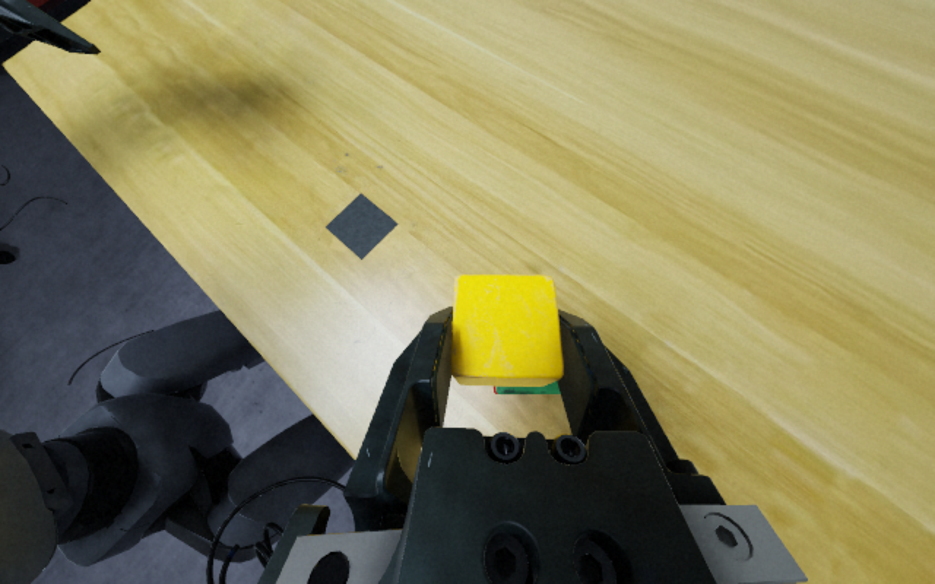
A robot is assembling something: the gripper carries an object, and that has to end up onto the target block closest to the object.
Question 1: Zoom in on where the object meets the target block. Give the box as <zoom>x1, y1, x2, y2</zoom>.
<zoom>360, 200, 640, 480</zoom>
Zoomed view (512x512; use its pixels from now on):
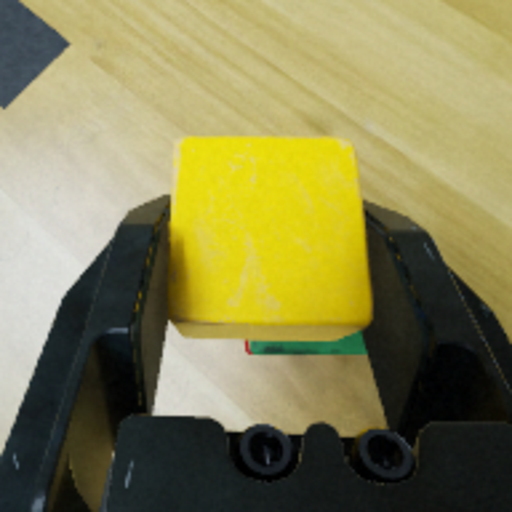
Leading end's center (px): (255, 264)
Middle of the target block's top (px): (314, 284)
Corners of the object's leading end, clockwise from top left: (185, 195), (323, 196), (334, 342), (180, 339)
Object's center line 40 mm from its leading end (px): (267, 222)
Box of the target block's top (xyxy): [245, 217, 390, 356]
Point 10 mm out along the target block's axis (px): (319, 283)
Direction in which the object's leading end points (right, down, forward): [0.04, 0.39, 0.92]
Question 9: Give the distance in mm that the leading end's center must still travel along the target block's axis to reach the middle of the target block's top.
Hard to tell when looking along the axis: probably 4 to 21 mm. A look from the side would settle it.
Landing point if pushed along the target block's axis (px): (253, 268)
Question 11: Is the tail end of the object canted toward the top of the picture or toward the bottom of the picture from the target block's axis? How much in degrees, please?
Up, 8°
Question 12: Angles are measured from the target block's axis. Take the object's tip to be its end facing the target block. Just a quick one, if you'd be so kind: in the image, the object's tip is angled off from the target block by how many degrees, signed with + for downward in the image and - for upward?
+8°
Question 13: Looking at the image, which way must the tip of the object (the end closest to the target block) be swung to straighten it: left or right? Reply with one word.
right
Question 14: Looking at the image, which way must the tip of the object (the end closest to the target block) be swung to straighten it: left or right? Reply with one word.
right
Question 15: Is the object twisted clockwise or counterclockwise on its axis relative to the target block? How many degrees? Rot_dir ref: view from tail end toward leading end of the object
Clockwise, 1°
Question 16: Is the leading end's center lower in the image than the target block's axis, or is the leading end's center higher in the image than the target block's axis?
Higher
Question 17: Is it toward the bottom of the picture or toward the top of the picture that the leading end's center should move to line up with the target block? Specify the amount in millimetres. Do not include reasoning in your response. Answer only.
Down, 5 mm
